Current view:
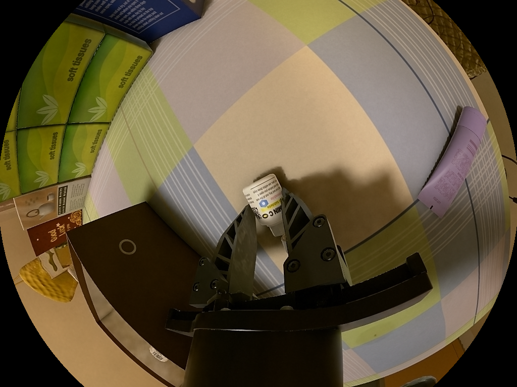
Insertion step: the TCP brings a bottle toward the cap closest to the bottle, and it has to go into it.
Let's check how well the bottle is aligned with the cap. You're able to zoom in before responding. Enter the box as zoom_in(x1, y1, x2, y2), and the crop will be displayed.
zoom_in(230, 150, 350, 270)
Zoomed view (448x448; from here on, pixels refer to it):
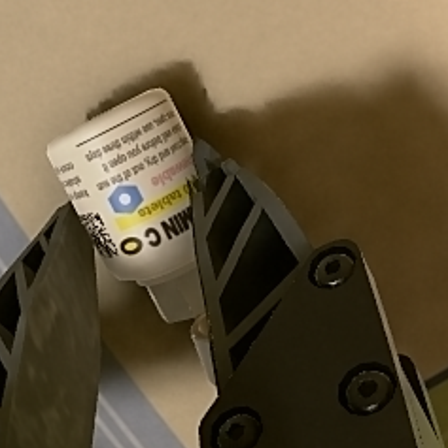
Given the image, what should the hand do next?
Swing the bottle's tail end 8° right, pivoting on its leading end. Move the bottle 7.8 mm right and 1.2 mm towards the camera. Then slide it straight in.
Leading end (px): [198, 301]
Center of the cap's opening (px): [240, 314]
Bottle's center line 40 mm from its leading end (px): [114, 138]
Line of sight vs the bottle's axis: 72°
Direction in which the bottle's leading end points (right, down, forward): [0.46, 0.89, 0.07]
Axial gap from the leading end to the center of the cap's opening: 5.7 mm
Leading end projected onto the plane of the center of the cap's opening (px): [205, 324]
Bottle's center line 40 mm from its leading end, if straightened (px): [138, 128]
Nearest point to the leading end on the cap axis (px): [232, 291]
